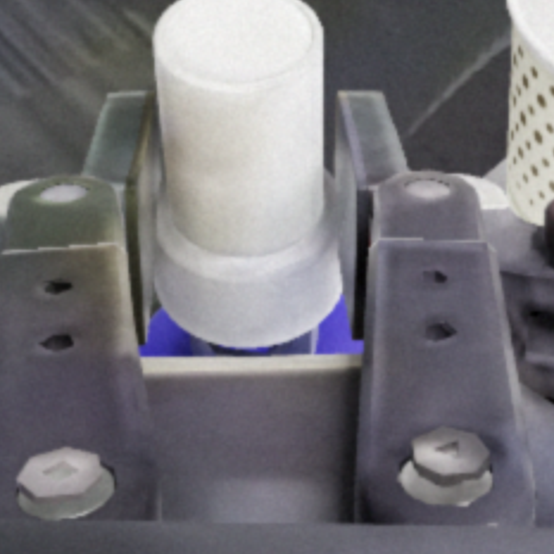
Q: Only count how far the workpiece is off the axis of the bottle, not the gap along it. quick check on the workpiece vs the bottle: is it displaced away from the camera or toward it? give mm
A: toward the camera, 14 mm
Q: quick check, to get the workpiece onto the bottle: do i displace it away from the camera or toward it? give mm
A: away from the camera, 14 mm
